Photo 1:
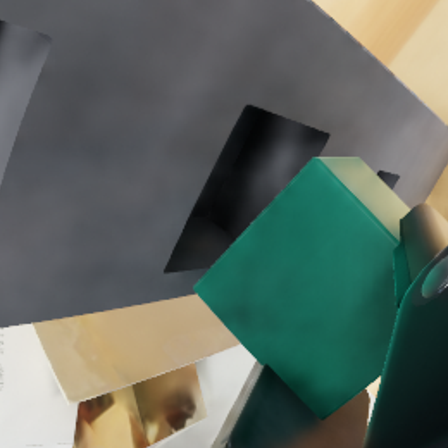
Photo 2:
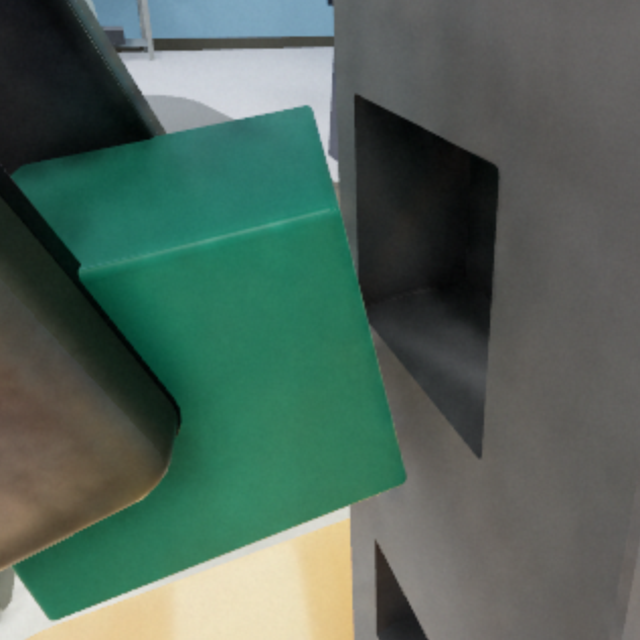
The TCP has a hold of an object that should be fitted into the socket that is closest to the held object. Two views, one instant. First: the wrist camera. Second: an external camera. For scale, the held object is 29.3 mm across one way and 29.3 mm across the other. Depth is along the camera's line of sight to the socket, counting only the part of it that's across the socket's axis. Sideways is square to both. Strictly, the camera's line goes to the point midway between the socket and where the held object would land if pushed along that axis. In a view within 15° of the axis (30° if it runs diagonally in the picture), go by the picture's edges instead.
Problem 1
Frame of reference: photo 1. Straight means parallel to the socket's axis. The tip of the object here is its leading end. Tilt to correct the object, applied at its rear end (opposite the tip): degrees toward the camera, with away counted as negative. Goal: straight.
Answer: 15°

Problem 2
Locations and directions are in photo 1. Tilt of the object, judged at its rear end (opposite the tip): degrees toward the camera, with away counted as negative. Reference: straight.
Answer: -15°

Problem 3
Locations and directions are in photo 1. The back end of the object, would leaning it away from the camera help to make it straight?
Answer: No

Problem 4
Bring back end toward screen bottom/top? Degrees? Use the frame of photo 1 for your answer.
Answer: Toward screen top, 11°

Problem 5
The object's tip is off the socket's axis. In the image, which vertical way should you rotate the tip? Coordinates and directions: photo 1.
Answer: Down
